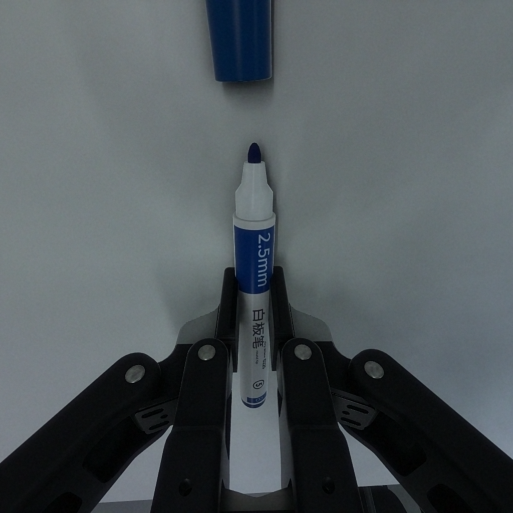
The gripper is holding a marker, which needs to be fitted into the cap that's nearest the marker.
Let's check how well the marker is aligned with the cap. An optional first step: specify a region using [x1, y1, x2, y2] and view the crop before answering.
[140, 40, 350, 250]
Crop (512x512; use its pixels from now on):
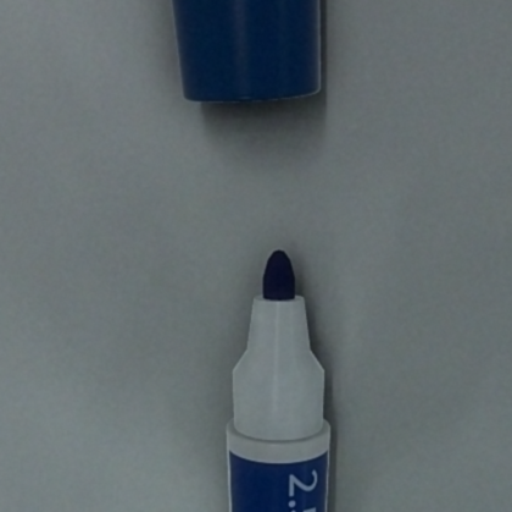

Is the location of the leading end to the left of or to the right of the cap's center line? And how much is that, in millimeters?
right, 2.3 mm

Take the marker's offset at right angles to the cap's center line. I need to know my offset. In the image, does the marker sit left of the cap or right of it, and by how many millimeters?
Right of it, 2.3 mm

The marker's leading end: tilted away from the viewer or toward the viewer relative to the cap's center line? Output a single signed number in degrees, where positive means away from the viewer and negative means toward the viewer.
10.0

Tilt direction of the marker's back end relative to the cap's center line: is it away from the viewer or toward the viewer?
toward
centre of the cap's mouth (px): (251, 95)
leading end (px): (279, 249)
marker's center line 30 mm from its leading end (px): (278, 461)
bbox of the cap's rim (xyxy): [193, 89, 309, 101]
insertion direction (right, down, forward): [-0.04, -0.78, -0.63]
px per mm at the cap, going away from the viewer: 0.7
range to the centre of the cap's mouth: 9.0 cm
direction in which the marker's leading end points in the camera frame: [0.01, -0.88, -0.48]
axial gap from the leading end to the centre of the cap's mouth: 16.6 mm
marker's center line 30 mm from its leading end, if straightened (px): (288, 446)
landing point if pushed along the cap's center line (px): (271, 96)
